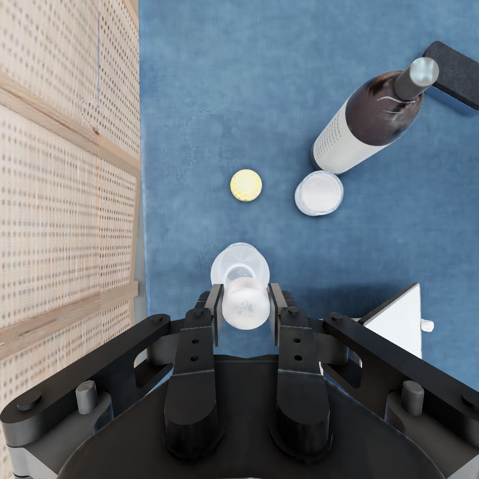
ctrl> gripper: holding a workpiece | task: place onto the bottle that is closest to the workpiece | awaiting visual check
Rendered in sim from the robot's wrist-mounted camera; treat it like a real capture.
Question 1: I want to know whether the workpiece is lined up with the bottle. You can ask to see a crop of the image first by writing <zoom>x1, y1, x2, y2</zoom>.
<zoom>190, 230, 300, 340</zoom>
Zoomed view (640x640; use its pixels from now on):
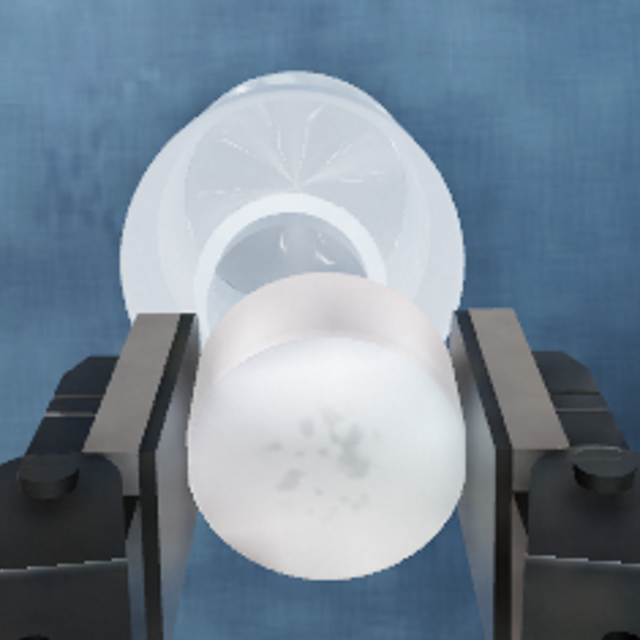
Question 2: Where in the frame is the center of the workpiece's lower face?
[324, 390]
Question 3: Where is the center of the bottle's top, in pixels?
[290, 290]
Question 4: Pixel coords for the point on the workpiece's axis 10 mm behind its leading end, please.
[325, 437]
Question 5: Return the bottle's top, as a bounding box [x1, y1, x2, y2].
[193, 193, 388, 387]
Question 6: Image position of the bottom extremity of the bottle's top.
[290, 387]
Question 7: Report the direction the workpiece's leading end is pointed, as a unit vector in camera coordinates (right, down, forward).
[0.01, -0.28, 0.96]
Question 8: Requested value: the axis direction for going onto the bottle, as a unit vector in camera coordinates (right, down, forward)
[0.01, -0.02, 1.00]
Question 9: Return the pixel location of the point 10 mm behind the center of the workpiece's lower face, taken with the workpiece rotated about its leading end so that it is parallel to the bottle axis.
[326, 414]
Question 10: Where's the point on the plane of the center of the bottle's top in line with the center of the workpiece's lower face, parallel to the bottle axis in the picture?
[319, 289]
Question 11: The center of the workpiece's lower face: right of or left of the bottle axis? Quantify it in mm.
right, 5 mm
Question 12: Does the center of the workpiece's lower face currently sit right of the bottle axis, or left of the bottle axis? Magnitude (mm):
right, 5 mm
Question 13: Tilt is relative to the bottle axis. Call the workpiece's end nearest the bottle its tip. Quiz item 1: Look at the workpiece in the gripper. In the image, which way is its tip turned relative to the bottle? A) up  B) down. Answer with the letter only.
A
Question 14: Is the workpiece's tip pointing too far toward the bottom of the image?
No
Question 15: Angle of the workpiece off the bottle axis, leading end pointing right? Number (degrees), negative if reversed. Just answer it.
0.1
